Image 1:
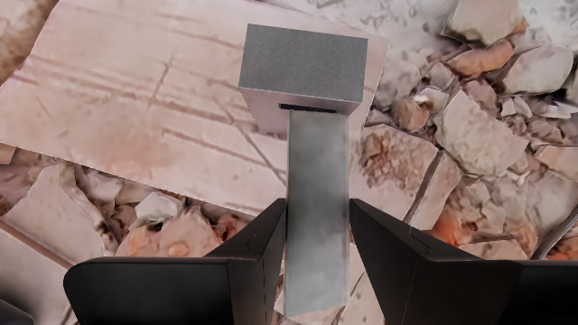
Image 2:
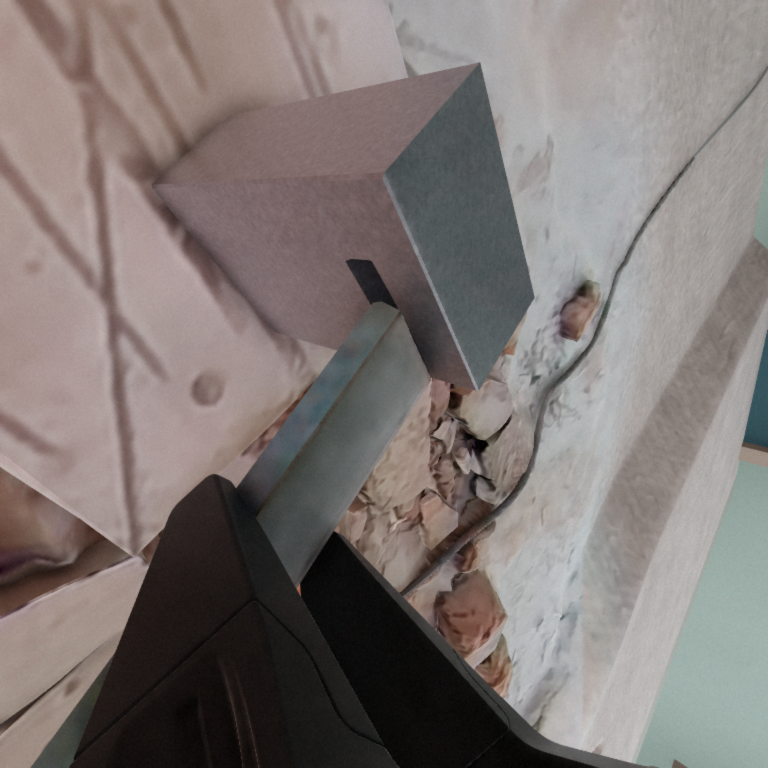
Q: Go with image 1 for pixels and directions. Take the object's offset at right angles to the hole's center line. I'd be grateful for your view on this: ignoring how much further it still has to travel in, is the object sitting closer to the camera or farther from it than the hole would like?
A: closer
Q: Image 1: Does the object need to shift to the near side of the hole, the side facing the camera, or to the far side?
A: far
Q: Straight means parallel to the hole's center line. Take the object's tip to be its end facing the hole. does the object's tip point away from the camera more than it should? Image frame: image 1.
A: no
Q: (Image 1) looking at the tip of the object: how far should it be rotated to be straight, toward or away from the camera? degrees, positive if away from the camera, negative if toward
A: +5.9°
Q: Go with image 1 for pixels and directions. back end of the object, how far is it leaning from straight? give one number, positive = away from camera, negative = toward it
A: +5.9°
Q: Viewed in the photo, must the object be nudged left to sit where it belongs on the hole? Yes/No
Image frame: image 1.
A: Yes
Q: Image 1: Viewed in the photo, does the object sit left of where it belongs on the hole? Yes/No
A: No
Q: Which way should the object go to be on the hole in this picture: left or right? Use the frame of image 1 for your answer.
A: left
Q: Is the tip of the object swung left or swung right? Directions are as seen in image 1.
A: It's swung left.
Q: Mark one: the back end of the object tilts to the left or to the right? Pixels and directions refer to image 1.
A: right
